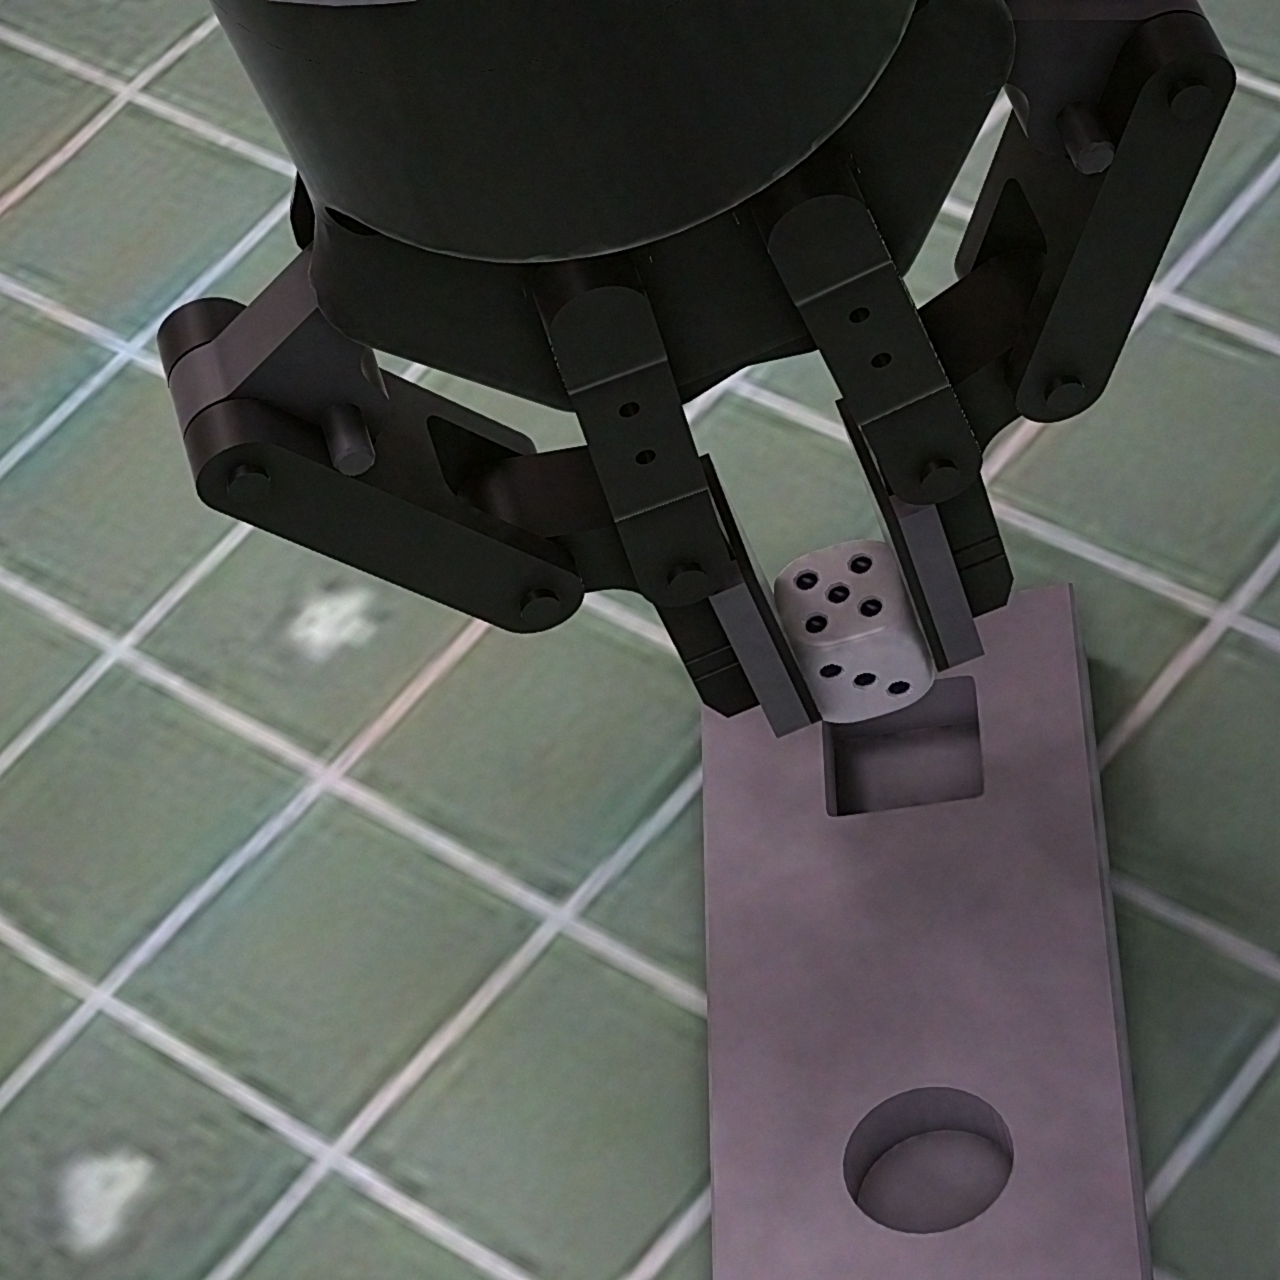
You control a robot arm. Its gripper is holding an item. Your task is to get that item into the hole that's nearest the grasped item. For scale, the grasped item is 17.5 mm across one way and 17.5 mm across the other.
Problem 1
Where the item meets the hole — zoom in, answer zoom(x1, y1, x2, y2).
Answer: zoom(700, 430, 1140, 870)
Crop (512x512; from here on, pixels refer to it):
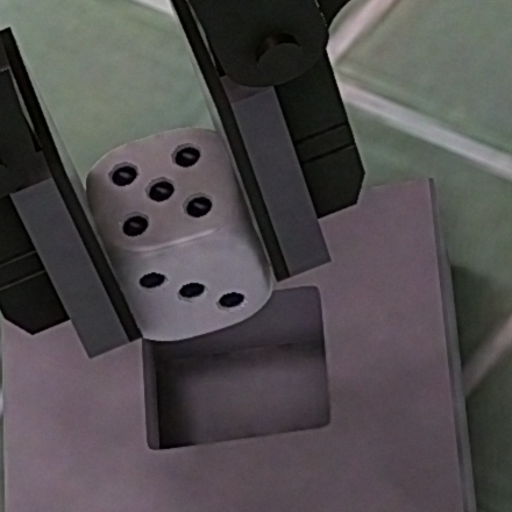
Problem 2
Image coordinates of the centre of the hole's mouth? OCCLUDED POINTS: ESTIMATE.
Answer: (234, 367)
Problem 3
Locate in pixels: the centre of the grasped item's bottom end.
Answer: (197, 278)
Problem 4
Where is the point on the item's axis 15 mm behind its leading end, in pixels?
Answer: (166, 202)
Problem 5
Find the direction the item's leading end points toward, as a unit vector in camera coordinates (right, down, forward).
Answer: [0.29, 0.58, 0.76]
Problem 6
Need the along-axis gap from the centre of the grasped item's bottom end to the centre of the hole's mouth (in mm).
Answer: 22.3 mm
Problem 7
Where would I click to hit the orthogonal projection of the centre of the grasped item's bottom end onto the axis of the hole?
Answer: (203, 249)
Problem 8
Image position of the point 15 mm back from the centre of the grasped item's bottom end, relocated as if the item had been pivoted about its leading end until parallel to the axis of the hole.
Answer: (175, 195)
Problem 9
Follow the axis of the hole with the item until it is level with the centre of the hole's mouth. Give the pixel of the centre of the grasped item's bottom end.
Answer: (228, 395)
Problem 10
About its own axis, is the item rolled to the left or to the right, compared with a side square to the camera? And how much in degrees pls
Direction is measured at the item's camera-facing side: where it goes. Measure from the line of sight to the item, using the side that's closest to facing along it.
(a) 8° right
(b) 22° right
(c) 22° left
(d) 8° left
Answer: d
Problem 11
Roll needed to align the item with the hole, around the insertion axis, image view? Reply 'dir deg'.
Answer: cw 7
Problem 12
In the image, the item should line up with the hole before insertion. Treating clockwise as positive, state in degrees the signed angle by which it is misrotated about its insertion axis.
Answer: -7°
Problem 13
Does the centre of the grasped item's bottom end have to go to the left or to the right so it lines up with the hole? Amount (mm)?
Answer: right, 1.5 mm
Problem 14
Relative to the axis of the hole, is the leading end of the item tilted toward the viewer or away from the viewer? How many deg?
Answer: away, 2°
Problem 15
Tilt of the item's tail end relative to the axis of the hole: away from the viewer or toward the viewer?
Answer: toward
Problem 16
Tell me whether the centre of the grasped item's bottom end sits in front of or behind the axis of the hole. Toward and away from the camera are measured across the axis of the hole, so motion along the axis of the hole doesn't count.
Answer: in front
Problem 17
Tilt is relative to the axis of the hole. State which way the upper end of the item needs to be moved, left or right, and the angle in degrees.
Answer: Right, 5 degrees
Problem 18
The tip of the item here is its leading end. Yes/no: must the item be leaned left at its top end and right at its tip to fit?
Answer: no
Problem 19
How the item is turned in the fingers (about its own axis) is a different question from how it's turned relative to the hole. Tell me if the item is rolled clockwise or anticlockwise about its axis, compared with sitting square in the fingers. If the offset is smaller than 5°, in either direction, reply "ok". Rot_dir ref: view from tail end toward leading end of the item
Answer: clockwise
